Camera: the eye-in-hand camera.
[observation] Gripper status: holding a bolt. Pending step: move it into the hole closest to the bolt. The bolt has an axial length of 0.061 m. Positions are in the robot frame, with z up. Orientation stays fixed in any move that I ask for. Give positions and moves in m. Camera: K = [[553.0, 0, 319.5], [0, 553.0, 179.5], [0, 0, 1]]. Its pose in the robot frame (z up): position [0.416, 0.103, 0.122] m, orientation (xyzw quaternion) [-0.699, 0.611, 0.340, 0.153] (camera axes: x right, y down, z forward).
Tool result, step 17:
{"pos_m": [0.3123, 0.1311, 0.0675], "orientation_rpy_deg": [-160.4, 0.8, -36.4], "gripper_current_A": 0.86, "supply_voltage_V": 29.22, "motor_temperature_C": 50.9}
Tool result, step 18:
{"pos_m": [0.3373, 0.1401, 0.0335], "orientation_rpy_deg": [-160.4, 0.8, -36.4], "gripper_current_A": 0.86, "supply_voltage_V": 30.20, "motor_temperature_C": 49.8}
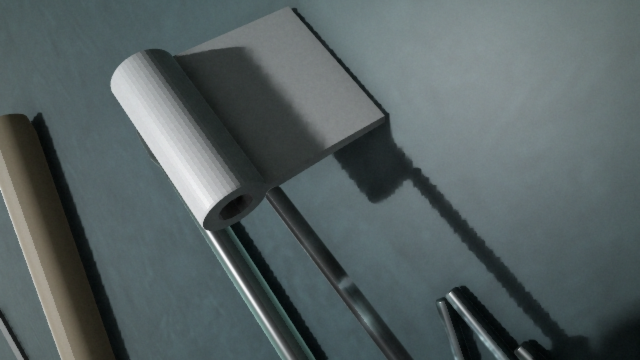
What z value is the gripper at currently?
0.0335

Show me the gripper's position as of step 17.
[0.3123, 0.1311, 0.0675]
